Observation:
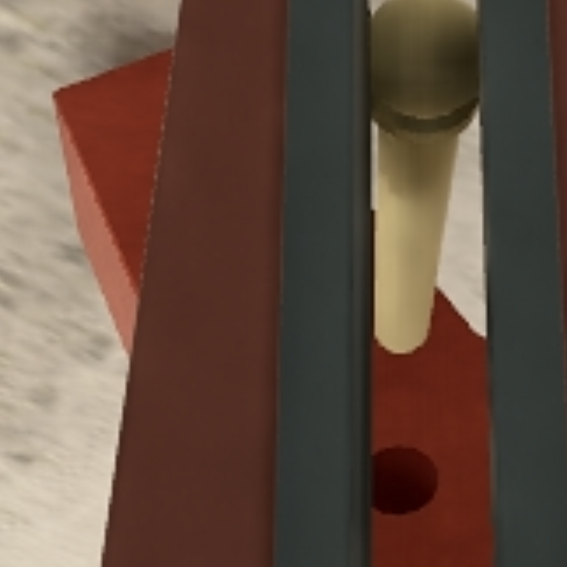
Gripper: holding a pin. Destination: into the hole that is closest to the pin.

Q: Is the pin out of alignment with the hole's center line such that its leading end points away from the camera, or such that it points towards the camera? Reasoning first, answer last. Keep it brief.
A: If it were straight, the pin would be seen about 39° from end-on
It's seen about 35° from end-on
Its tail end leans 39 - 35 = 4° towards the camera, so its leading end points away from the camera
Answer: away
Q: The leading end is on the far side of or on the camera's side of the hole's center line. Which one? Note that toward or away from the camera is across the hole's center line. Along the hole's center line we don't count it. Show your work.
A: Leading end at (400, 337), hole at (398, 479)
Gap along the axis ≈ 7.1 mm
Pushed straight in, it lands at (403, 407)
Its miss has a component of 71.6 px away from the camera
Scale that way ≈ 12.91 px/mm
Offset = 71.6 / 12.91 = 5.5 mm
Answer: far side
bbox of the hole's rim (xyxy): [358, 446, 438, 514]
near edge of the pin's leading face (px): (401, 361)
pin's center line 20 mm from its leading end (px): (417, 133)
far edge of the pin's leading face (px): (399, 314)
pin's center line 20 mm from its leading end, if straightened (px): (389, 114)
